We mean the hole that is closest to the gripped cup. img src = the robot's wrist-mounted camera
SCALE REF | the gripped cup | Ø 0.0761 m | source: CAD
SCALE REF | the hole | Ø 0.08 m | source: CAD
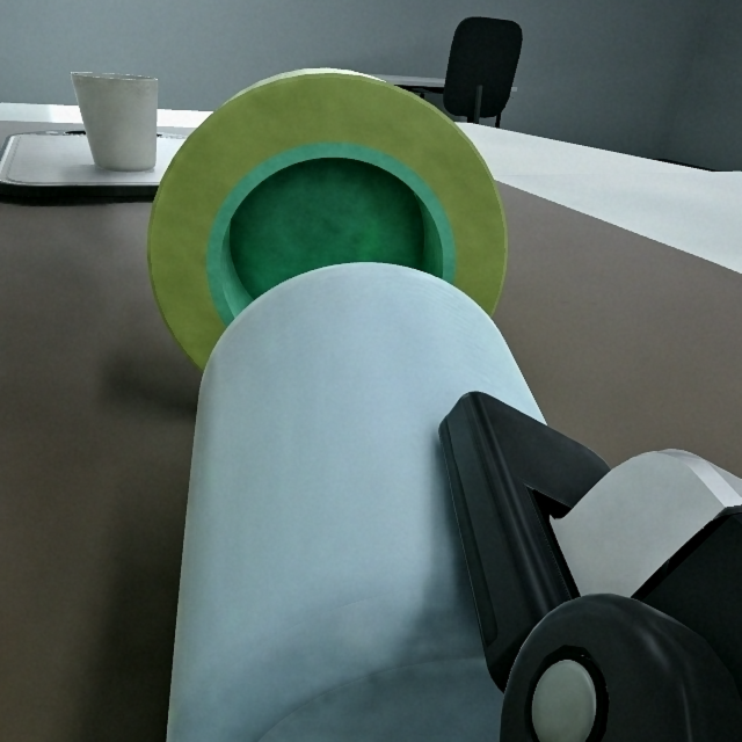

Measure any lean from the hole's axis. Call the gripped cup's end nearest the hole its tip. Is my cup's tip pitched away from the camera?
Yes.
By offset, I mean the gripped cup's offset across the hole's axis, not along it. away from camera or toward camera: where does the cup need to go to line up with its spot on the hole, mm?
toward camera, 6 mm
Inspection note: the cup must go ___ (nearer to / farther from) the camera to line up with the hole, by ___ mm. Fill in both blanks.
Nearer to, 6 mm
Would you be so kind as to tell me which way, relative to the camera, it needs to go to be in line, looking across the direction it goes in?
Toward the camera
